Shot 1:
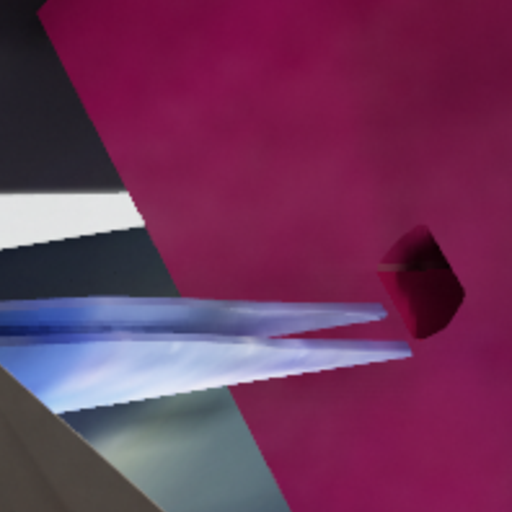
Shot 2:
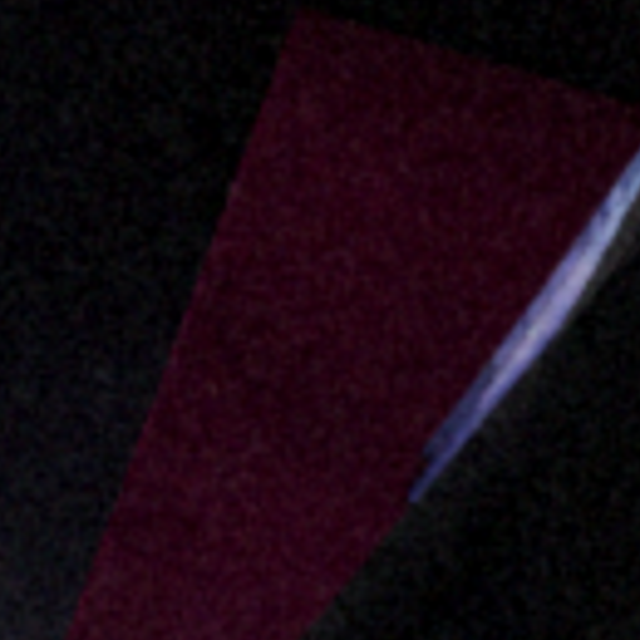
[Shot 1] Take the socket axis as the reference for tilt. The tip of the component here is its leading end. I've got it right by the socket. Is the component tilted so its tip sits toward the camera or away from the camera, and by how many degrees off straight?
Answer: Tip away from the camera, 17°
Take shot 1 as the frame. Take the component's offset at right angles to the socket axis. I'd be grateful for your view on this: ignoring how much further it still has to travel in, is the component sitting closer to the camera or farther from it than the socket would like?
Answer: farther
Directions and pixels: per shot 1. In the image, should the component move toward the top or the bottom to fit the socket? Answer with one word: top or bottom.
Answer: top
